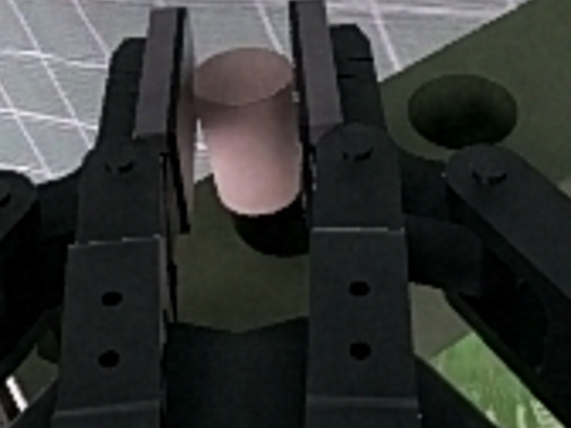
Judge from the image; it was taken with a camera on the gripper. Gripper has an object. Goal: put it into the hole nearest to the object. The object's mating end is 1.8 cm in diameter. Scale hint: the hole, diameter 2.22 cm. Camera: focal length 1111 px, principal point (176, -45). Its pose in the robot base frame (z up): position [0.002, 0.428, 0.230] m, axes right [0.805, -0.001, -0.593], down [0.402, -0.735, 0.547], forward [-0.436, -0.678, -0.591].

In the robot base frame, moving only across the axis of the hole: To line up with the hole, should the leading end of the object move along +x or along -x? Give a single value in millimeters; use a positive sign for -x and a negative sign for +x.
-5
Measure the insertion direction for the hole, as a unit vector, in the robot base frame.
[0.19, -0.98, 0.00]
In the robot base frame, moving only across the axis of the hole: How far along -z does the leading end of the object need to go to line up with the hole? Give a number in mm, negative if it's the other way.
1
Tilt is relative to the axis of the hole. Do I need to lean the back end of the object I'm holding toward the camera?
Yes.
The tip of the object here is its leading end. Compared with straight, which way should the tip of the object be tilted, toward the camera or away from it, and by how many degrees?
Away from the camera, 10°
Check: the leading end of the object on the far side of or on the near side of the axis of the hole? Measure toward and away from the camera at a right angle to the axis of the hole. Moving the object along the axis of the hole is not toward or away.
far side
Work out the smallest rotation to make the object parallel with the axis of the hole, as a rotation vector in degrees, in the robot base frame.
[7, 1, -6]
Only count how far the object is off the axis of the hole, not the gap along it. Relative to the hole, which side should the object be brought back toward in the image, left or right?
Right
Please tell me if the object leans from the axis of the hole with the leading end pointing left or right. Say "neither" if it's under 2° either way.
neither
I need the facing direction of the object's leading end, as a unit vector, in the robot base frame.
[0.30, -0.95, 0.13]
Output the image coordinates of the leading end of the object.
(259, 189)
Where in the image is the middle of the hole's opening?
(288, 210)
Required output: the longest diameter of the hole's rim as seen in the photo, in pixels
115
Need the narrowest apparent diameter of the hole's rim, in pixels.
89
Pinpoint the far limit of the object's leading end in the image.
(256, 164)
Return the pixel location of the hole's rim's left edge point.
(231, 218)
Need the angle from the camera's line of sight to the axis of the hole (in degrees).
41
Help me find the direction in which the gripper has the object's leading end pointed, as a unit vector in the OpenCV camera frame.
[0.16, 0.89, 0.44]
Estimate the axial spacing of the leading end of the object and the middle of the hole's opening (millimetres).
4
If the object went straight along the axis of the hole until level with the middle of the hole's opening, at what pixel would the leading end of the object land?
(262, 203)
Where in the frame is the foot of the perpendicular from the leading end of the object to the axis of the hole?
(286, 196)
